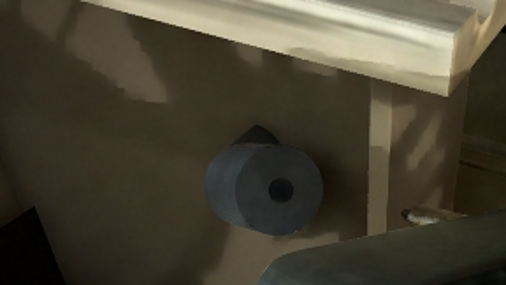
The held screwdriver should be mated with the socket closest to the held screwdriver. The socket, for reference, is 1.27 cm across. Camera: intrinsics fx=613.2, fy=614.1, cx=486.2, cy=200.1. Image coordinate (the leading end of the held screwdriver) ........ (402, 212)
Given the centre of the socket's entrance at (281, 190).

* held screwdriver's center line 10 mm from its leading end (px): (417, 216)
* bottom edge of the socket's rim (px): (278, 203)
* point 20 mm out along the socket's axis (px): (299, 193)
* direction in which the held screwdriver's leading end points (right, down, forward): [-0.66, -0.13, 0.74]
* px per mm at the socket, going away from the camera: 2.0
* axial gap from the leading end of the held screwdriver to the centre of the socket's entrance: 96.1 mm
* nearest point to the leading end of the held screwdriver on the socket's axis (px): (390, 208)

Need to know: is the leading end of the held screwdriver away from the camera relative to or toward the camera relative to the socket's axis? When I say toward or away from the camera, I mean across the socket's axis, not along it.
away
